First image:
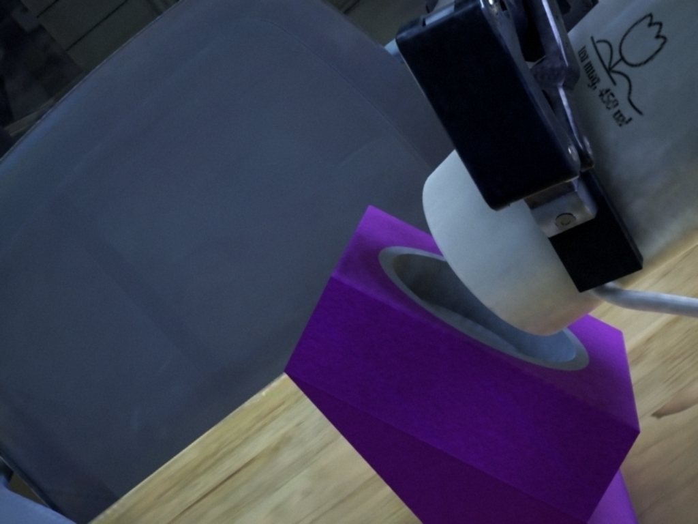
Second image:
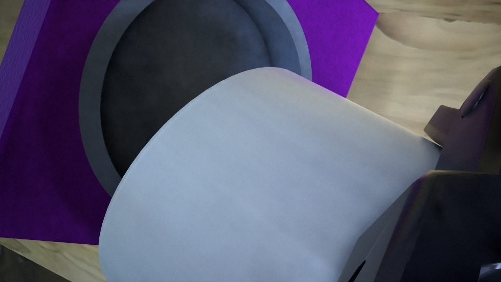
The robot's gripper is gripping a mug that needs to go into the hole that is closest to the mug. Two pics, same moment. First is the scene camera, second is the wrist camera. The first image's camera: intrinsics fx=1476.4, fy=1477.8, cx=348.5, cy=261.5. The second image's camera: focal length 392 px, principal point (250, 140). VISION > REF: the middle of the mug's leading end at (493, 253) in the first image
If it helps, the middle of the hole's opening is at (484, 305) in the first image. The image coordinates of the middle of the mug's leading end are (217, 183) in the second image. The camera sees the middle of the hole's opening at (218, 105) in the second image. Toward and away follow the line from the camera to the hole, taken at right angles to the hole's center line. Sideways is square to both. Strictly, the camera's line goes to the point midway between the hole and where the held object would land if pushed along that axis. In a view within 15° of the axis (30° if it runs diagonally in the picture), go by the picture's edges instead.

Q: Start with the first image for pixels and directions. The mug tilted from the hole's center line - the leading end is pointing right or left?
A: left
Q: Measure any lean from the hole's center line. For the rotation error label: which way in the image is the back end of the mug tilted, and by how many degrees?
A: Right, 21°
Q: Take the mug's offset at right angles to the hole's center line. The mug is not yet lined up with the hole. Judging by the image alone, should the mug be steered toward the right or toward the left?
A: Toward the right
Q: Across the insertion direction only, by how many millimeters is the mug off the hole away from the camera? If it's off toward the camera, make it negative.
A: -20.0 mm
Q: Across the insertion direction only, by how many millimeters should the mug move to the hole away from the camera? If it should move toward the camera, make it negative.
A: +20.0 mm
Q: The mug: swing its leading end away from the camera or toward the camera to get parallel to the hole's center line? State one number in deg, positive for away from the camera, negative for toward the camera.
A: -13
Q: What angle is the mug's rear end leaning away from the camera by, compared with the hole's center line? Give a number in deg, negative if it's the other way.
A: -13
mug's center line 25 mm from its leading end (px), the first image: (546, 210)
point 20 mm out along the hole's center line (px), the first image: (510, 257)
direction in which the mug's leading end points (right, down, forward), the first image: [-0.66, 0.58, 0.48]
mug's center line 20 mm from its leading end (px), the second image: (273, 233)
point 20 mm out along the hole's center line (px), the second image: (257, 119)
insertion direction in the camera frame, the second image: [-0.60, -0.26, 0.75]
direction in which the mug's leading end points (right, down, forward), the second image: [-0.70, -0.54, 0.46]
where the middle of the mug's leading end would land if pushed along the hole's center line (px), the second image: (176, 157)
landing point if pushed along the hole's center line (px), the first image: (462, 311)
